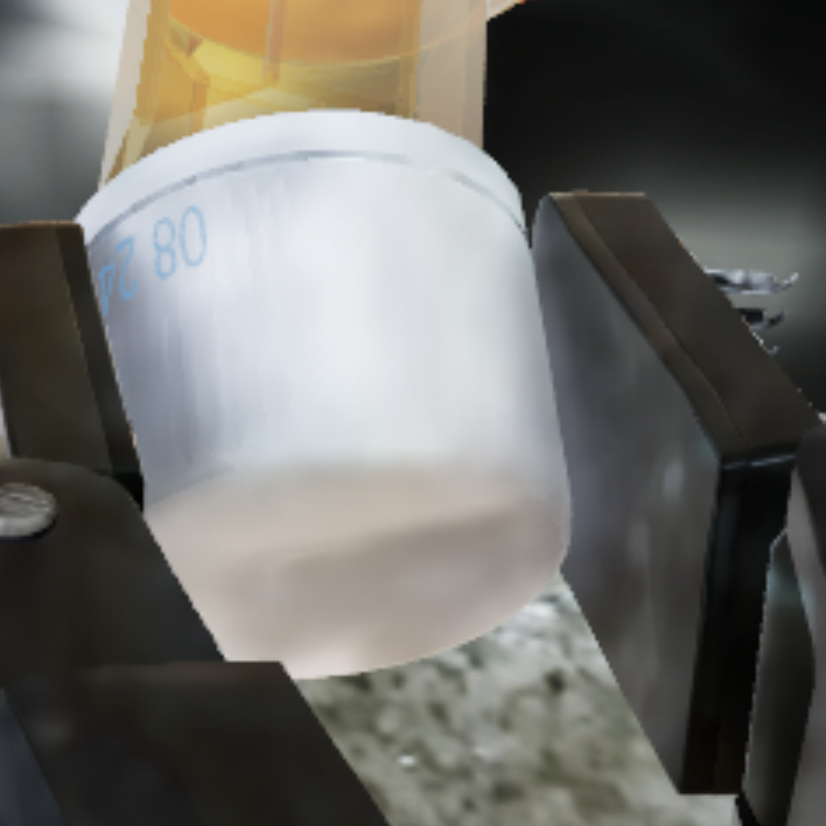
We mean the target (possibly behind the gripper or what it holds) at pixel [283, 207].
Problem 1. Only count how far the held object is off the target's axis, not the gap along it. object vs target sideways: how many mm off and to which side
0.6 mm, right

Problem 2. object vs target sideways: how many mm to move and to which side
0.6 mm, left

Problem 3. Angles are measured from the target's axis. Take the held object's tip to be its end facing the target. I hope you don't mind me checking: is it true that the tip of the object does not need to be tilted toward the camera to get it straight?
Yes

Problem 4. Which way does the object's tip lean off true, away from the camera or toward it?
Toward

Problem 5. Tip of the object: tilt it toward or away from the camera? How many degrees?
Away, 4°

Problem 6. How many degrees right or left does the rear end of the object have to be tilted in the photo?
10° left.
